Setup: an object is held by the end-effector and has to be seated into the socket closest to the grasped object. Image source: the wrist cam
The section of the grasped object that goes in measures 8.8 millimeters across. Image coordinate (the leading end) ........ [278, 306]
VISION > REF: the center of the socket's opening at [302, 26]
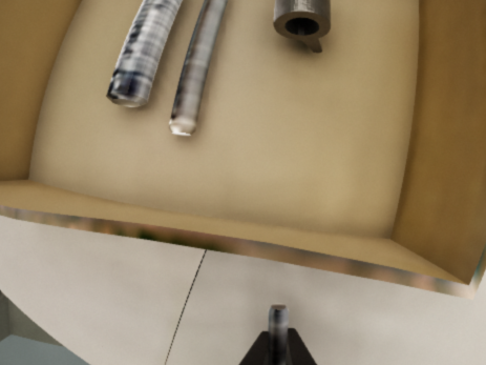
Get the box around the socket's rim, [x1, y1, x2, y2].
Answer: [284, 17, 319, 35]
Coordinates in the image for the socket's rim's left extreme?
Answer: [284, 26]
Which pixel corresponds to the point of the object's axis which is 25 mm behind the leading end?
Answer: [277, 355]
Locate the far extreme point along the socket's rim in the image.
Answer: [301, 35]
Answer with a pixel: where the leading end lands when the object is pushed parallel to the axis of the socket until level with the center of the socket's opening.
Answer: [289, 25]
